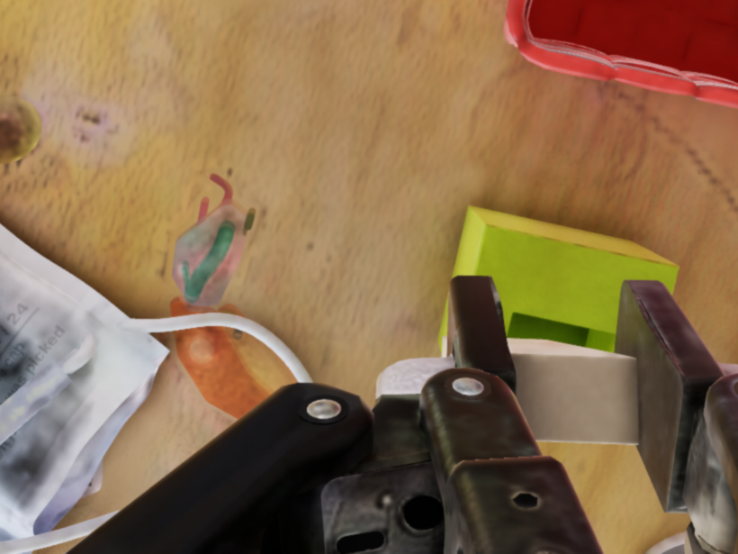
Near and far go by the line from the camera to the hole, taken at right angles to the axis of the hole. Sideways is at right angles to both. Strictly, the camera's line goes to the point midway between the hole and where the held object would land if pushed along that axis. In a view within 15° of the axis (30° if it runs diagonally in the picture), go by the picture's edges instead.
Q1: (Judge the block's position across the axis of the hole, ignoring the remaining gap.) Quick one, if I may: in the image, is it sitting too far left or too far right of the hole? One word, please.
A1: left

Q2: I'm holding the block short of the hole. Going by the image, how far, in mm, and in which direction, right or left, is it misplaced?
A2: 15 mm, left

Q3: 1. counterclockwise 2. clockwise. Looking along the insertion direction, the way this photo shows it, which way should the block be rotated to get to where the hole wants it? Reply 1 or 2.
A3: 2

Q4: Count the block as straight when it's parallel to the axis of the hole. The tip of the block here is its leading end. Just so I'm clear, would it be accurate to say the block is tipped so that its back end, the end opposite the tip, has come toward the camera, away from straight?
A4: Yes

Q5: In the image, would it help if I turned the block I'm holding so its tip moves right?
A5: Yes

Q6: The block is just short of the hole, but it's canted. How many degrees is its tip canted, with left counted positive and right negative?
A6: +7°
